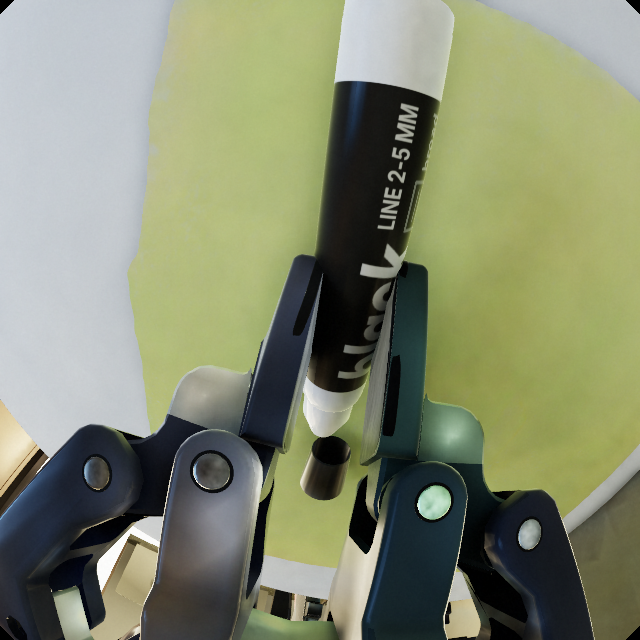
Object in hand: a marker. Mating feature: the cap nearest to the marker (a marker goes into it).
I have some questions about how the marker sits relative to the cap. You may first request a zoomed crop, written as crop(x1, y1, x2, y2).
crop(160, 290, 430, 560)
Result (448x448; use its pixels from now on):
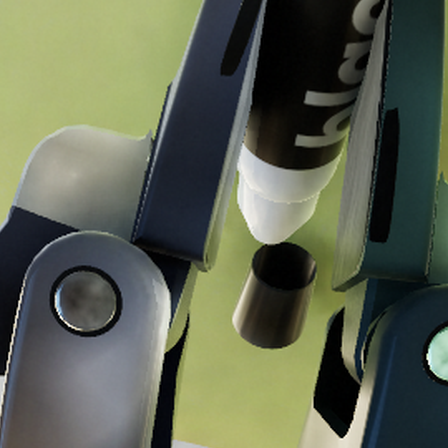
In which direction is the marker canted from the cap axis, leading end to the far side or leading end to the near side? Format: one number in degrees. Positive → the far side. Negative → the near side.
+10.4
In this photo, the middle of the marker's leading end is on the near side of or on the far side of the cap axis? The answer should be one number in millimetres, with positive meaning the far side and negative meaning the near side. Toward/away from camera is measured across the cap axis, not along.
-6.3
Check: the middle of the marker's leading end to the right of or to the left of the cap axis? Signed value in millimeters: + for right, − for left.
-5.0
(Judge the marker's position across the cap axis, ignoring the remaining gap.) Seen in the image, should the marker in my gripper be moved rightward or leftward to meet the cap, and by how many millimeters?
Rightward, 5.0 mm
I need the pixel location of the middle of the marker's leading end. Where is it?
[270, 227]
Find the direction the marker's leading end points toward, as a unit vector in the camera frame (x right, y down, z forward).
[-0.12, 0.80, 0.59]
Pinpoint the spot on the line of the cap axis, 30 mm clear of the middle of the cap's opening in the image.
[311, 168]
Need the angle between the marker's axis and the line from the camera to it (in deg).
33.8°
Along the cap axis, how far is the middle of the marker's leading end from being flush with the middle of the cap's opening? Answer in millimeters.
17.8 mm
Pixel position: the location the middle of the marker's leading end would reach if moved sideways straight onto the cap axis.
[299, 212]
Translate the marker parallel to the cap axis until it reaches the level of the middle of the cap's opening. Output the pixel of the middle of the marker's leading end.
[257, 280]
